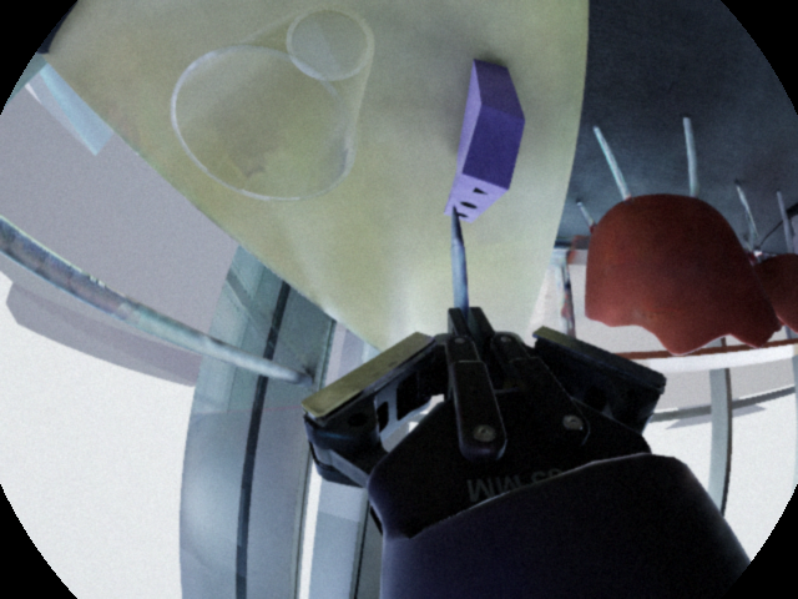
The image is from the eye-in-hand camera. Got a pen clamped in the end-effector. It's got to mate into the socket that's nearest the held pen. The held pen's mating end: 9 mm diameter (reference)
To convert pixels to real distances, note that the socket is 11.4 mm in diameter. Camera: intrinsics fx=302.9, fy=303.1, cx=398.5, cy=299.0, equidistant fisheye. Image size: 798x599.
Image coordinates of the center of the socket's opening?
(468, 205)

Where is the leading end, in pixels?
(453, 204)

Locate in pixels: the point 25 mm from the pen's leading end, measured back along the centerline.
(456, 239)

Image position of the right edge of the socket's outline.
(477, 207)

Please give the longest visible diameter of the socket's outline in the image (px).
18

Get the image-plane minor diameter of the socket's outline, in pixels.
4

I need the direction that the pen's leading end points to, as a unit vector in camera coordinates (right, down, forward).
[-0.01, -0.98, 0.21]

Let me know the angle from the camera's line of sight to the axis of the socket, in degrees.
75

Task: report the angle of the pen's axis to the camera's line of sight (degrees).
60

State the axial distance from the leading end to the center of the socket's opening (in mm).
3

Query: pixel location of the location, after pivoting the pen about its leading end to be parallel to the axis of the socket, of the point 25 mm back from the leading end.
(442, 240)

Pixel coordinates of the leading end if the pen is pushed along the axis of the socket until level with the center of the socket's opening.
(455, 200)

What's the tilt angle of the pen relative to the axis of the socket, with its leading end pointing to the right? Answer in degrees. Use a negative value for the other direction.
-19

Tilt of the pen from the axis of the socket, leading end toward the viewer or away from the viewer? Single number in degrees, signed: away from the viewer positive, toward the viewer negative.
17

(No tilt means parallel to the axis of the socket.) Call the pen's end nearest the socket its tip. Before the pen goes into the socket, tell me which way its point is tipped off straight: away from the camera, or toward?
Away
